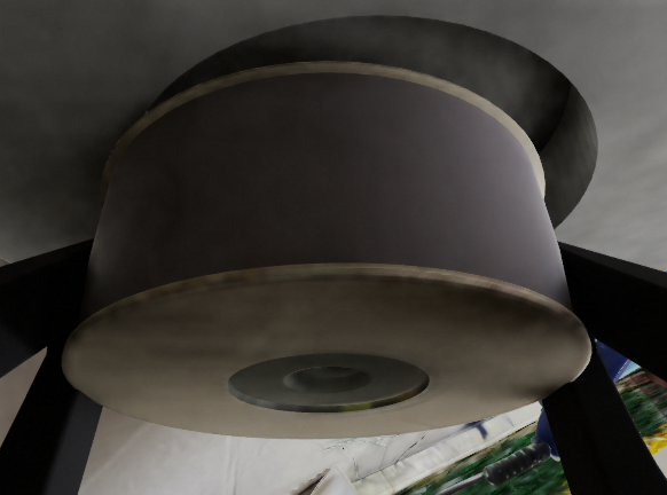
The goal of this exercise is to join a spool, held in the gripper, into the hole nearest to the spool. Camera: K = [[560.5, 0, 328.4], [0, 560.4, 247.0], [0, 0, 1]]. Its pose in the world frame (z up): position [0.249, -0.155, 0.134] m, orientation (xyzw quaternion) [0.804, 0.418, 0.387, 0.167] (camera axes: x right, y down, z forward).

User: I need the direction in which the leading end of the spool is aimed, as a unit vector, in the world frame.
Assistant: [-0.09, 0.52, -0.85]
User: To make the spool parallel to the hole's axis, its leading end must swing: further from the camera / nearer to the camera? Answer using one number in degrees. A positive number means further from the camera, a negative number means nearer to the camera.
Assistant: -1
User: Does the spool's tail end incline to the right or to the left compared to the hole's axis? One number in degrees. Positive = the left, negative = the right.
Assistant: -1
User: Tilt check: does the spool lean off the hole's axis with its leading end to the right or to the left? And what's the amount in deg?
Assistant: 1° left
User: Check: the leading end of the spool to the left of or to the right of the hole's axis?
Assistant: Left
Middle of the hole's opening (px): [359, 204]
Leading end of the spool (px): [324, 227]
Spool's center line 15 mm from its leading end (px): [326, 311]
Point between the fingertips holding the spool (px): [324, 273]
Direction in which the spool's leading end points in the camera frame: [-0.03, -0.86, 0.51]
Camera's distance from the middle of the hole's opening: 9.0 cm
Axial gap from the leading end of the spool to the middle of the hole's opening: 2.0 mm
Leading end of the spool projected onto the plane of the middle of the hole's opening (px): [324, 216]
